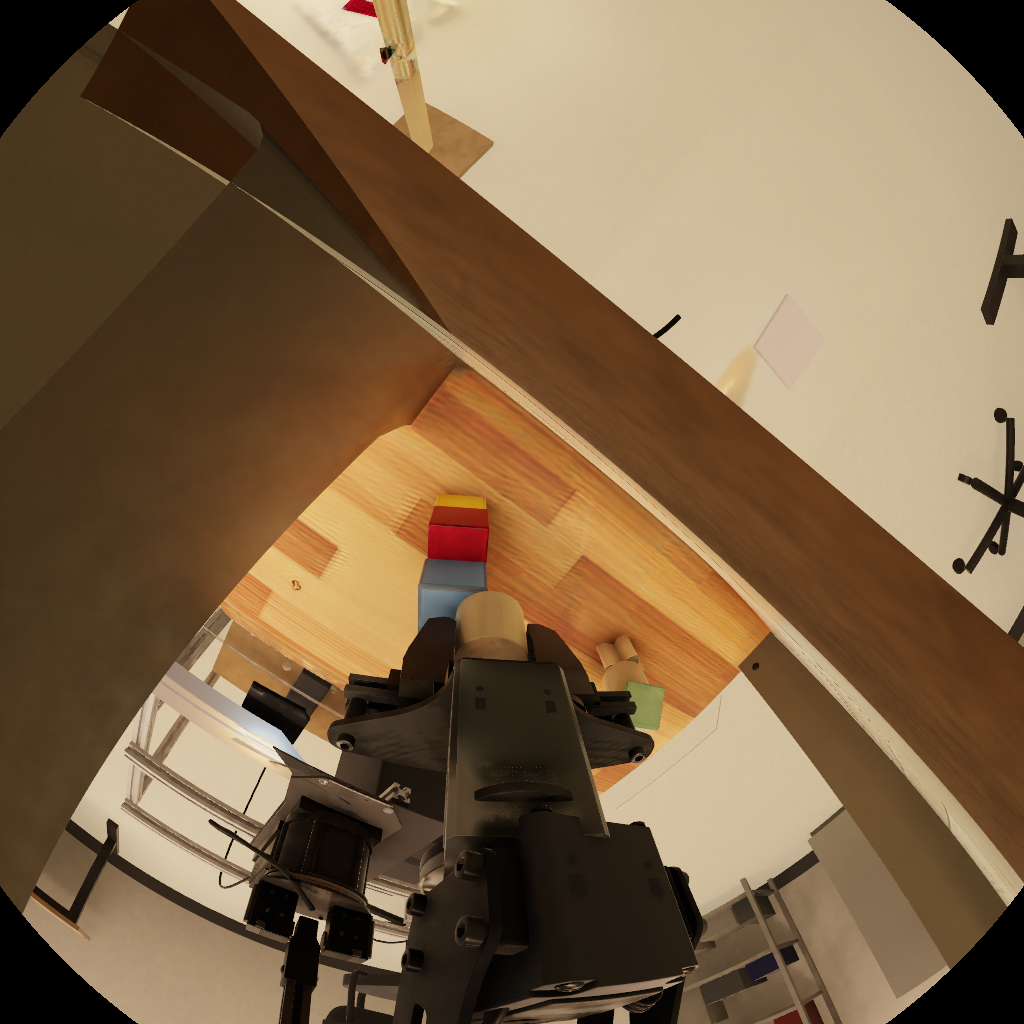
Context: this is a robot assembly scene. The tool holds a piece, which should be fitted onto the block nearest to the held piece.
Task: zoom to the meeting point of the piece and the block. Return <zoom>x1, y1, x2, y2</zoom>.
<zoom>380, 500, 620, 740</zoom>
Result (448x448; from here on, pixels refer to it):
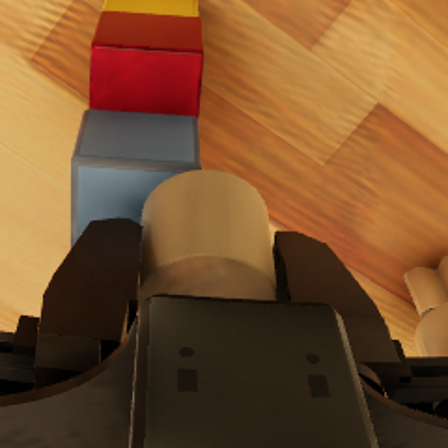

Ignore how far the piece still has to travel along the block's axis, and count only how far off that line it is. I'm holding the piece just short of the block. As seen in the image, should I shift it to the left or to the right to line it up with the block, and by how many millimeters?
To the left, 16.6 mm

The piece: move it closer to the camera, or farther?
Farther

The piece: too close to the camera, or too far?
Too close

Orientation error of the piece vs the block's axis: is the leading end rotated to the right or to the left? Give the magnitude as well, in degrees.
right, 0.8°

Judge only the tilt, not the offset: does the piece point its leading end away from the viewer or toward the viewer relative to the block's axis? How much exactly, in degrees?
toward, 7.7°

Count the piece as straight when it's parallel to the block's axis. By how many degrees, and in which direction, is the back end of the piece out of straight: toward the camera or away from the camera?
7.7°, away from the camera
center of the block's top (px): x=133, y=217
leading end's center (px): x=204, y=218
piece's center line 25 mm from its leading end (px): x=206, y=294
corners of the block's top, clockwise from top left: x=70, y=158, x=202, y=167, x=193, y=270, x=70, y=263
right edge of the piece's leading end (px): x=267, y=219
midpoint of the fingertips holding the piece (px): x=203, y=263
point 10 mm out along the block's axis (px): x=131, y=240
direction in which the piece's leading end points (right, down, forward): [-0.06, -0.44, 0.90]
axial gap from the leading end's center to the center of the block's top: 2.4 mm
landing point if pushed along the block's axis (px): x=204, y=213
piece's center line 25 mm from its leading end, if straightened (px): x=208, y=282
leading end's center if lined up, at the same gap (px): x=133, y=222
